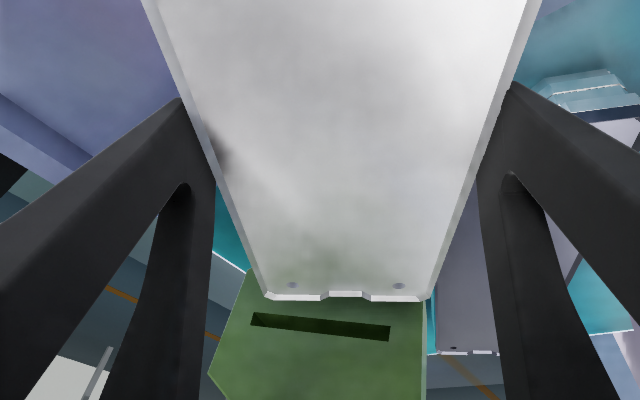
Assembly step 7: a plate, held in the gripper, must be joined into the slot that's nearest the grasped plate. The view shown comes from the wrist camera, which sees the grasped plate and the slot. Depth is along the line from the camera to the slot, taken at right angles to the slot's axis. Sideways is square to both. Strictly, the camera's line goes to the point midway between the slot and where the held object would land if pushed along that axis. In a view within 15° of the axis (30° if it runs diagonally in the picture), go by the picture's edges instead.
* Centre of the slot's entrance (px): [315, 325]
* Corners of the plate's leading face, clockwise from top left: [271, 287], [423, 289], [426, 302], [269, 300]
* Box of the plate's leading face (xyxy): [269, 287, 426, 302]
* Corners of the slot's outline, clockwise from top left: [253, 311], [390, 326], [389, 341], [249, 325]
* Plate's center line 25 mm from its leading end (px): [344, 252]
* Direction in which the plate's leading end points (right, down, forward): [0.07, 0.66, 0.75]
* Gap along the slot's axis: 17.1 mm
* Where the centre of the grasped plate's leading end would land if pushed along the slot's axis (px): [355, 317]
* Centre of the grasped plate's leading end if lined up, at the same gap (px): [302, 304]
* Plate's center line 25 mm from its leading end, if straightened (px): [326, 251]
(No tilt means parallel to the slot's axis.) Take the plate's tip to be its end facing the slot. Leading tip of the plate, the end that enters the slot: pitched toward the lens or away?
Away
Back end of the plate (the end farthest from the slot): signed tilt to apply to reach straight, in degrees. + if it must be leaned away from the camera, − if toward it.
6°
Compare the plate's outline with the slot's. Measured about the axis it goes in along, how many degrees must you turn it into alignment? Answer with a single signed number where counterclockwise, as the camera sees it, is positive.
-10 degrees
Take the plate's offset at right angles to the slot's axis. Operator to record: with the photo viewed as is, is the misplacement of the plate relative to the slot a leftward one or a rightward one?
Rightward
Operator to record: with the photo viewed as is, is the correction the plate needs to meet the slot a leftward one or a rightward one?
Leftward
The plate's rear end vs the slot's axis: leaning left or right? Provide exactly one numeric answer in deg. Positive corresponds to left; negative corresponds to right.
-9
